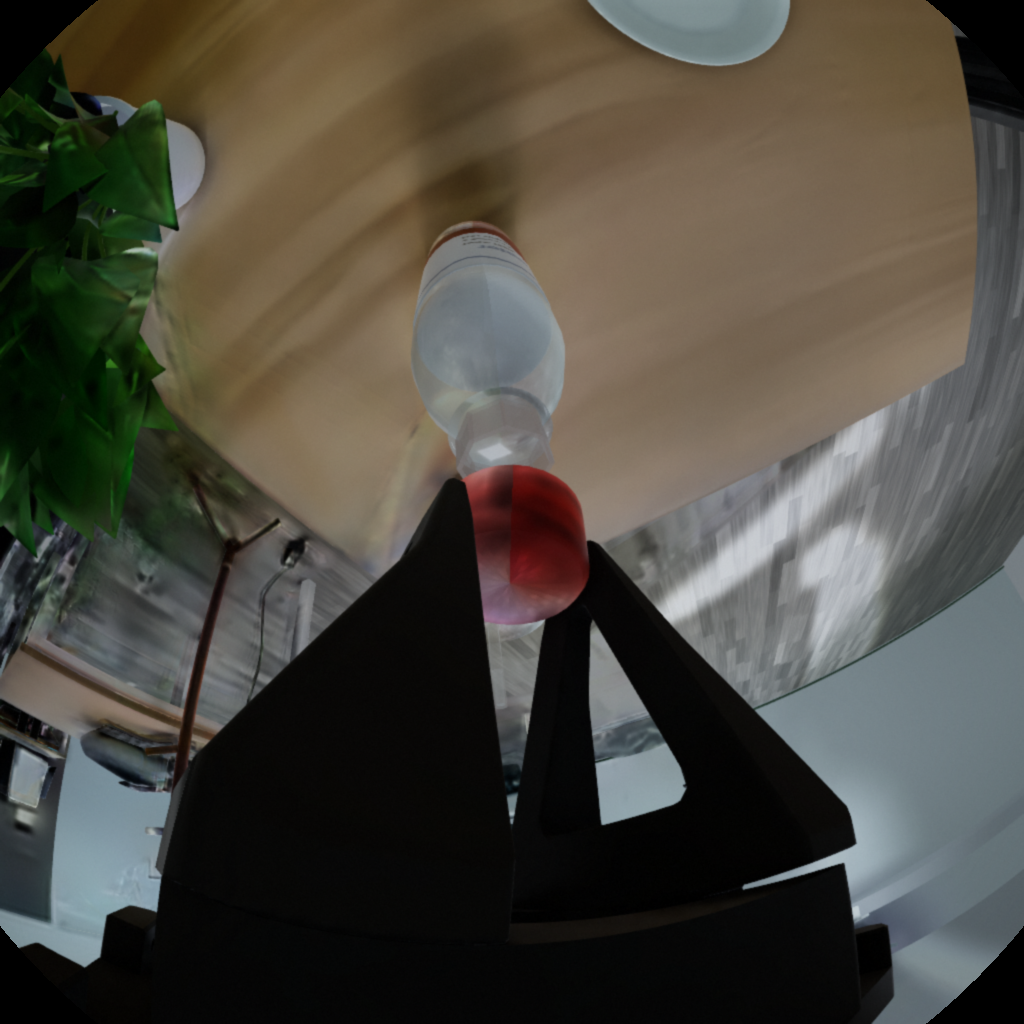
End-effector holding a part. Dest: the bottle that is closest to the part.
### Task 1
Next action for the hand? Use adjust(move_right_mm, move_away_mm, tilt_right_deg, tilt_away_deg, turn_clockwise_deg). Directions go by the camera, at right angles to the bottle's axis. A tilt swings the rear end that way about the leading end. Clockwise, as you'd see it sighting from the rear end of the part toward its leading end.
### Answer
adjust(0.9, 6.2, 7, 5, 0)
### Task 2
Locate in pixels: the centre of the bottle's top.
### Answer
(505, 465)
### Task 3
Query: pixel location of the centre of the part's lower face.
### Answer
(512, 523)
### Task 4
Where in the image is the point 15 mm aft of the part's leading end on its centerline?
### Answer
(510, 575)
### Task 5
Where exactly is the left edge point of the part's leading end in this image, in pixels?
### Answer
(441, 529)
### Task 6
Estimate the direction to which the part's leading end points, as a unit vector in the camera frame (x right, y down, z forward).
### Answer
[0.02, -0.67, 0.74]
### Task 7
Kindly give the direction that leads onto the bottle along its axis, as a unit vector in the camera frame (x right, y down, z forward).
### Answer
[-0.12, -0.72, 0.68]
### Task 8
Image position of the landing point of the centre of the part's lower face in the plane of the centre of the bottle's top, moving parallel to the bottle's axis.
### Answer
(499, 448)
